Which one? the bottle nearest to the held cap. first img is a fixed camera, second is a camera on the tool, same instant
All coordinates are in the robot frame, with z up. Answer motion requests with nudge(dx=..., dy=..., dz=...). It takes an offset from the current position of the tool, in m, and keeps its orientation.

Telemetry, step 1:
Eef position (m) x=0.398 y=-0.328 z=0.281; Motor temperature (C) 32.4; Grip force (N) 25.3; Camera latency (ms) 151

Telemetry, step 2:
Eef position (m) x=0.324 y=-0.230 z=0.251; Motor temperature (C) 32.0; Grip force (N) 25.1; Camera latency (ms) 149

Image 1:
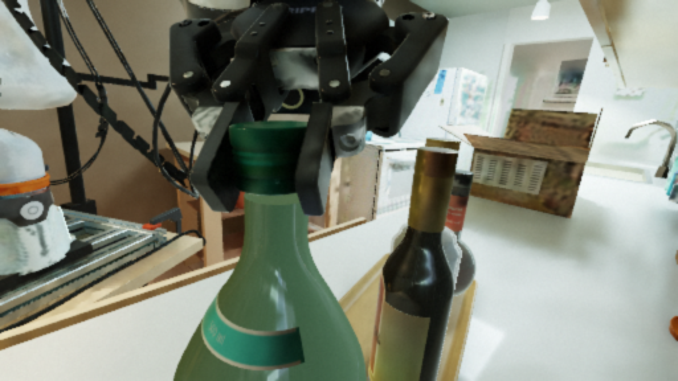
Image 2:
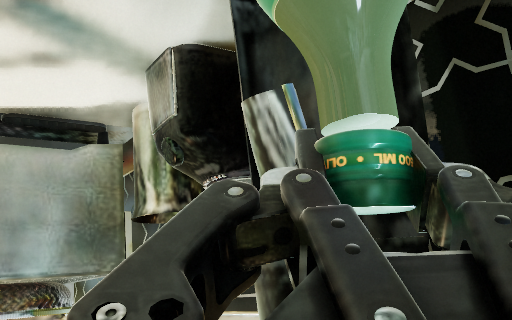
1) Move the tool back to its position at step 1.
nudge(dx=0.074, dy=-0.098, dz=0.030)

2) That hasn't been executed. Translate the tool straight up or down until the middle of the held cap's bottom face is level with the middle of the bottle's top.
nudge(dx=0.000, dy=0.000, dz=-0.004)

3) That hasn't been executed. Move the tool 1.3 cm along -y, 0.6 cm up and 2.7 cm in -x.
nudge(dx=-0.027, dy=-0.013, dz=0.006)
